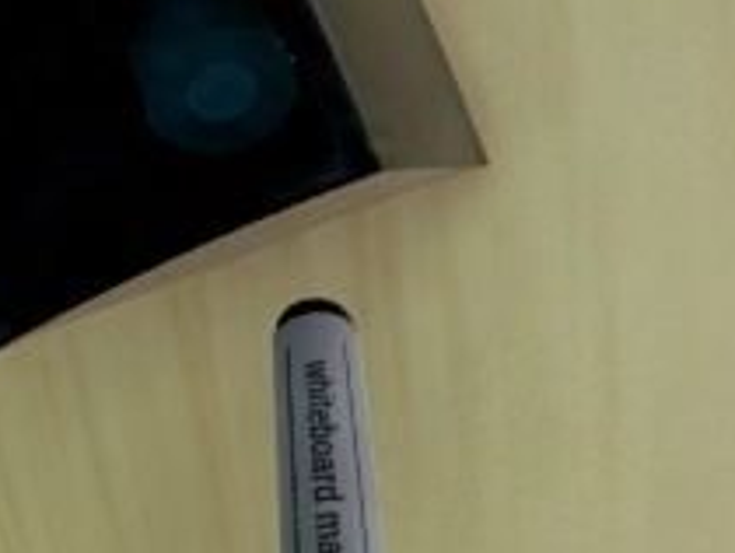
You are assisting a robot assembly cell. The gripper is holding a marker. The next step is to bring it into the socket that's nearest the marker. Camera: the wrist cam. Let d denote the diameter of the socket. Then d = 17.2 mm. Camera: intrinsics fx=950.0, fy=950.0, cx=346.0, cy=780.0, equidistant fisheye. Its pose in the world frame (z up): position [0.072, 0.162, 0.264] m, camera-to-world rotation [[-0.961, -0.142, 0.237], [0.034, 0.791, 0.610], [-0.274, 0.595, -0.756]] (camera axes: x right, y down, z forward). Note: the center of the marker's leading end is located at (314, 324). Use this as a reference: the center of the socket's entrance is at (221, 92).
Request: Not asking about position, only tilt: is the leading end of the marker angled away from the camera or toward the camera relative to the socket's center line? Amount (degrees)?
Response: away, 7 degrees
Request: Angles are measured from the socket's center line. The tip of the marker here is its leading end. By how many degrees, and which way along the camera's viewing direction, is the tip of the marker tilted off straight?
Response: 7° away from the camera
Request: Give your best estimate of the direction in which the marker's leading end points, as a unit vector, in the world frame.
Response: [0.29, -0.48, -0.83]
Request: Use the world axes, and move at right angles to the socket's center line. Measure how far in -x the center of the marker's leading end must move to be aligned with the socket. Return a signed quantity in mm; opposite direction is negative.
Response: 0.6
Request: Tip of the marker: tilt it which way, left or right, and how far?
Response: 10° to the left
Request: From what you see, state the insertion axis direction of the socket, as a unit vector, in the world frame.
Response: [0.47, -0.53, -0.71]
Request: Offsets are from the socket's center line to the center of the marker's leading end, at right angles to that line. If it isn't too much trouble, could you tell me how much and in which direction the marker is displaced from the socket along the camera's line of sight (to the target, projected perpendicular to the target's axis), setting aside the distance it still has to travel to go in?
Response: 6.4 mm away from the camera
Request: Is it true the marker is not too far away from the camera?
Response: No
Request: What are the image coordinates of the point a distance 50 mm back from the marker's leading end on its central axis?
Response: (329, 523)
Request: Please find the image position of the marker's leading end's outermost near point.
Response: (303, 295)
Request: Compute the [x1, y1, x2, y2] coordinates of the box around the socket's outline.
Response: [186, 62, 256, 121]
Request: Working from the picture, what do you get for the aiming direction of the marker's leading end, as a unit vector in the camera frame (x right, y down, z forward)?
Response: [-0.07, -0.91, 0.40]
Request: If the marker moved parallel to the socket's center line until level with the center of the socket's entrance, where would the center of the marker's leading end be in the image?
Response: (226, 112)
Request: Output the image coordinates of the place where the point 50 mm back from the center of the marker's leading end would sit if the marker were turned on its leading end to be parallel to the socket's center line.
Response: (393, 526)
